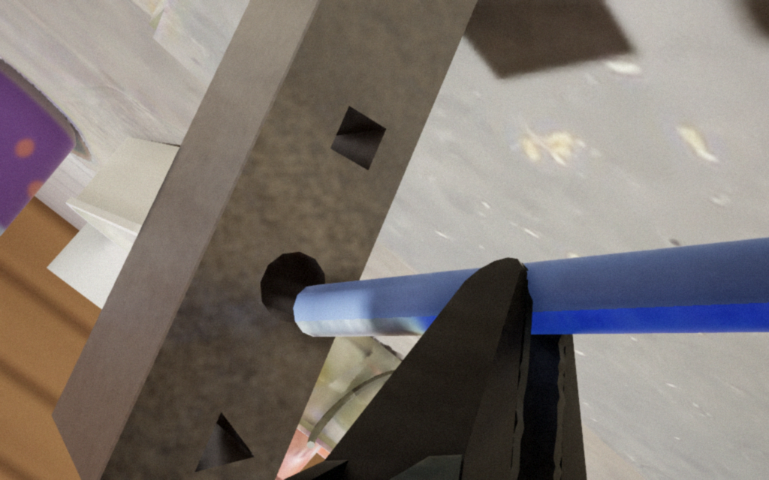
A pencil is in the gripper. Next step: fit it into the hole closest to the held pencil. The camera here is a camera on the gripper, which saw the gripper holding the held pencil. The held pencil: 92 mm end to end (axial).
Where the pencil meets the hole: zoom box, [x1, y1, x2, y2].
[220, 170, 440, 390]
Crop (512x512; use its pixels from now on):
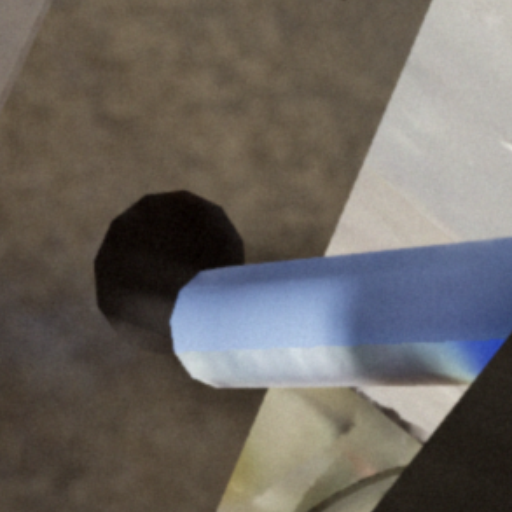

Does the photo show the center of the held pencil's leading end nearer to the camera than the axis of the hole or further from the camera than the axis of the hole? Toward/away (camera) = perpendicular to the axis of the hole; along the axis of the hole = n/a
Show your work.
Leading end at [221, 327], hole at [171, 272]
Gap along the axis ≈ 8.6 mm
Pushed straight in, it lands at [172, 310]
Its miss has a component of 12.1 px further from the camera
Scale that way ≈ 12.41 px/mm
Offset = 12.1 / 12.41 = 1.0 mm
So: further

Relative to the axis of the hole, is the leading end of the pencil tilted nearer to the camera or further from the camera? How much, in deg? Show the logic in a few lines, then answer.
Leading end at [221, 327]
20 mm back along its center line: [403, 316]
If it were straight, that would be at [364, 374]
The difference has a component of 25.2 px further from the camera
At about 14.18 px/mm, that's 25.2 / 14.18 = 1.8 mm
Its rear end leans asin(1.8 / 20) = 5° that way, so its leading end points nearer to the camera
So: nearer, 5°

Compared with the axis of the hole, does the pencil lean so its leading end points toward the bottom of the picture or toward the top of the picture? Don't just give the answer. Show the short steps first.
Leading end at [221, 327]
20 mm back along its center line: [403, 316]
If it were straight, that would be at [364, 374]
The difference has a component of 67.4 px toward the top of the picture
At about 16.75 px/mm, that's 67.4 / 16.75 = 4.0 mm
Its rear end leans asin(4.0 / 20) = 12° that way, so its leading end points toward the bottom of the picture
So: down

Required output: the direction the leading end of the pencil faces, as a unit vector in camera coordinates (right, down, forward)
[-0.62, 0.11, 0.78]

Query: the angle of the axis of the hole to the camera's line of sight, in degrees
24°
